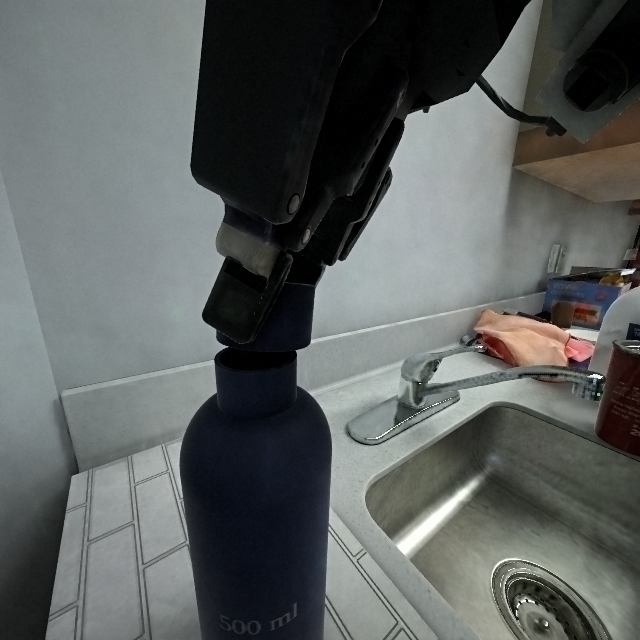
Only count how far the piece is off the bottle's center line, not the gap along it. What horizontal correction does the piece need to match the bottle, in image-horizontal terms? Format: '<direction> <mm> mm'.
left 3.9 mm
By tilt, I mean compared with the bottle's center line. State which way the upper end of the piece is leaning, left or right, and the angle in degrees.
Right, 5.1 degrees
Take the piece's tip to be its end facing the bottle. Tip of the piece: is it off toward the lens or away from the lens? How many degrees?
Toward the lens, 6.6°
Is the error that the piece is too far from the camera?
Yes
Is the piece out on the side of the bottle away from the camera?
Yes
